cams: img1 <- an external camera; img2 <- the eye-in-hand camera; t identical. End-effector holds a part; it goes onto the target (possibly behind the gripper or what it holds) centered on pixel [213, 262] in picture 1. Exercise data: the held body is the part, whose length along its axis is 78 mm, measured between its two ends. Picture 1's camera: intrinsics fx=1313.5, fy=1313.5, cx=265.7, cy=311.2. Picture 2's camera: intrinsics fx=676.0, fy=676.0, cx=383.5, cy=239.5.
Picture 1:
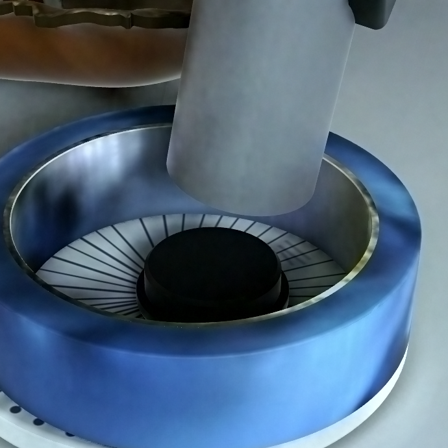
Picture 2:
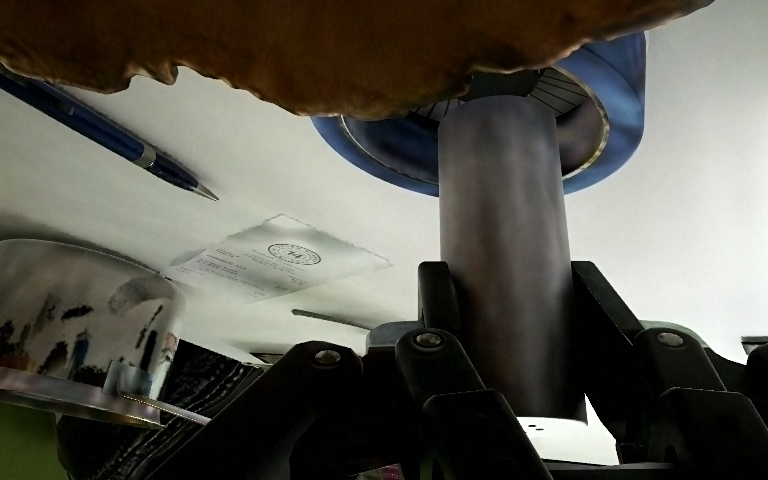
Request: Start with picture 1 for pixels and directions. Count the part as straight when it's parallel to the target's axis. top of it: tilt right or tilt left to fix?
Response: left
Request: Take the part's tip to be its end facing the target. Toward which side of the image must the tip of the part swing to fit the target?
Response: Right
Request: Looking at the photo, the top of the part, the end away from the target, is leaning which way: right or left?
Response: right
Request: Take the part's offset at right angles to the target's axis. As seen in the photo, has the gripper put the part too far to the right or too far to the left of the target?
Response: It has put it too far to the right.
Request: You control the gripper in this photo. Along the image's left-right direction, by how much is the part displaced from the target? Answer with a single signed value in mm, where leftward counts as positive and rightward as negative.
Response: -5.6 mm
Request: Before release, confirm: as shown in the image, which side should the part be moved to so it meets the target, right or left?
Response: Left
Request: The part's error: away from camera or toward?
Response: Away from the camera.
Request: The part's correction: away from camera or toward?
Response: Toward the camera.
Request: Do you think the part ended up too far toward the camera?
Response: No
